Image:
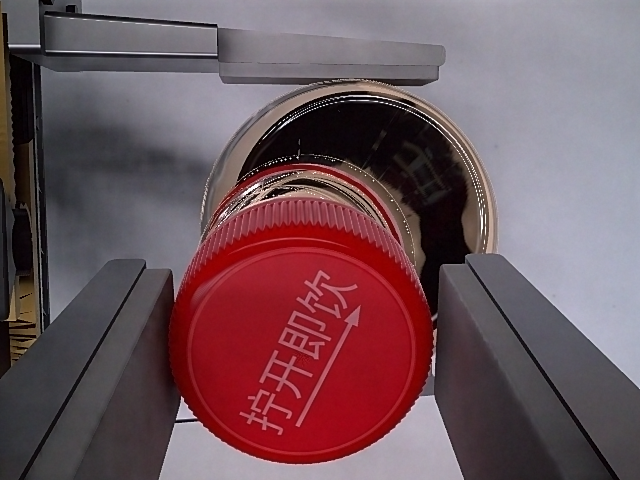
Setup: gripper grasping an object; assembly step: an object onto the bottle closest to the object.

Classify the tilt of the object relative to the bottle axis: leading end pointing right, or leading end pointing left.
left
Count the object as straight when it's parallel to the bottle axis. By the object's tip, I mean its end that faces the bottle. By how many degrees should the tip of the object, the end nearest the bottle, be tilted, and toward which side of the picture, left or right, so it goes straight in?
12° to the right
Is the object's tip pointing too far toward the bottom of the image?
No
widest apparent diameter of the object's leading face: 239 px
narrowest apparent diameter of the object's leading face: 220 px
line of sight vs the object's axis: 23°
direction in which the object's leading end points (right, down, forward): [-0.04, -0.30, 0.95]
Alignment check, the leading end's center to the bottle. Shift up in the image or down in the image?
up
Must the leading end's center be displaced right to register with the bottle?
no
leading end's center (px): (300, 311)
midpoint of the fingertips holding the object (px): (307, 333)
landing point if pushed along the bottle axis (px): (307, 303)
